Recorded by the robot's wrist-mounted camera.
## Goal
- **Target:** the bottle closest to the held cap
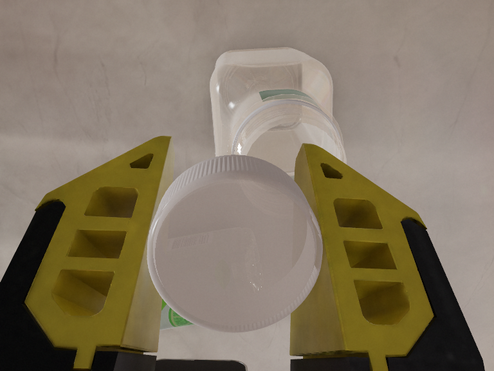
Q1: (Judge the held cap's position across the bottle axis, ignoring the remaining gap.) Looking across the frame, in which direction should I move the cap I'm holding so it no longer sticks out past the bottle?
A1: To the right.
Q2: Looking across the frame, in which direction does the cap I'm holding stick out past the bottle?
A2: To the left.
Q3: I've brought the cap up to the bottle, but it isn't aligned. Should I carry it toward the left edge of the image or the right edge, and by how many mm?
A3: The right edge, 20 mm
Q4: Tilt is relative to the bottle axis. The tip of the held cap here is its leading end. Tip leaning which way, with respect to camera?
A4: Away from the camera.
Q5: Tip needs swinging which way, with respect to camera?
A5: Toward the camera.
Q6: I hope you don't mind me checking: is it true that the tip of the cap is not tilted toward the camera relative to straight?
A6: Yes
